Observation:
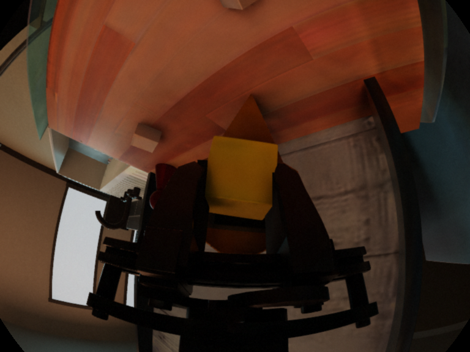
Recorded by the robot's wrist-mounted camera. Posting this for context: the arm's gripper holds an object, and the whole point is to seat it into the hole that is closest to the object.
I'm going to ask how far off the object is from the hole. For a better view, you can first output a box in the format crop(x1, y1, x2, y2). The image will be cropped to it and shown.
crop(190, 140, 320, 270)
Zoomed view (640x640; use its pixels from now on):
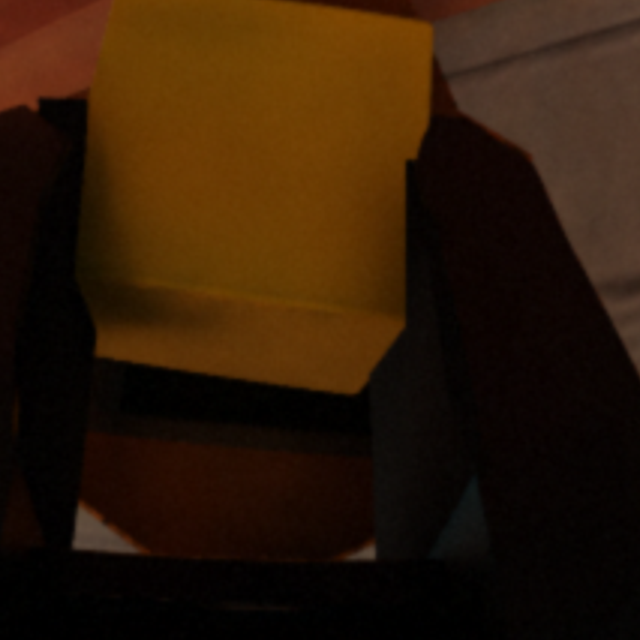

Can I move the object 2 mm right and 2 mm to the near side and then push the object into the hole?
No. Tilt the object's tail end 4° left, pivoting on its leading end. Roll it 3° counterclockwise, as seen from its tail end. Then make that move, and guide it straight in.
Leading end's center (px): [241, 252]
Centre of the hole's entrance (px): [258, 280]
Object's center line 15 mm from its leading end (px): [248, 200]
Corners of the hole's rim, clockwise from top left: [132, 138], [410, 158], [399, 436], [91, 409]
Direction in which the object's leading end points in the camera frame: [-0.02, 0.41, 0.91]
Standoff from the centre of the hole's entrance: 4 mm
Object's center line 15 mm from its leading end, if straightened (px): [236, 201]
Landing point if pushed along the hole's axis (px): [242, 262]
